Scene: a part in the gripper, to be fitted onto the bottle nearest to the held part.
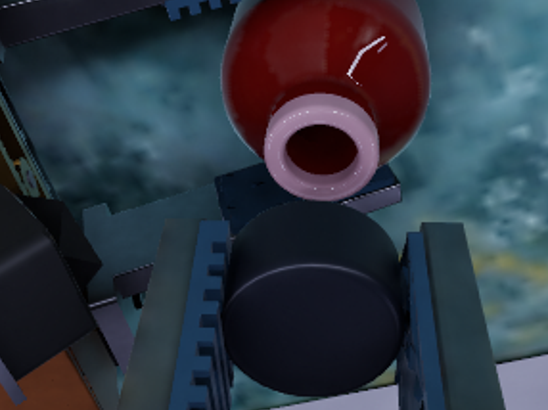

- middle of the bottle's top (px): (320, 158)
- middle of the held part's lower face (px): (313, 270)
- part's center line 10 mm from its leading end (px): (312, 316)
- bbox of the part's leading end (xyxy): [227, 198, 399, 334]
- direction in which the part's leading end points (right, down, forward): [0.03, -0.53, 0.85]
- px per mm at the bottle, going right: 5.3
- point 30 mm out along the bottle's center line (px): (313, 272)
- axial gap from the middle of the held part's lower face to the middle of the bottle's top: 32.7 mm
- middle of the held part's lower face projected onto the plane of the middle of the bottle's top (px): (320, 145)
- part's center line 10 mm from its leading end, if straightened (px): (310, 322)
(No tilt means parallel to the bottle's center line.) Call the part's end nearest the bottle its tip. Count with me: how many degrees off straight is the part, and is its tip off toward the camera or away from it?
6 degrees, away from the camera.
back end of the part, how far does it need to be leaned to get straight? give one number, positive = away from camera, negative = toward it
+6°
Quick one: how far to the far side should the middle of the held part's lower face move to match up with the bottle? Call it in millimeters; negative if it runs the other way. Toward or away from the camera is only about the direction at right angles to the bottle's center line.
3.1
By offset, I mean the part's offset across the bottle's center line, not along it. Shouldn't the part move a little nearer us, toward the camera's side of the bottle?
No
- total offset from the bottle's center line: 3.1 mm
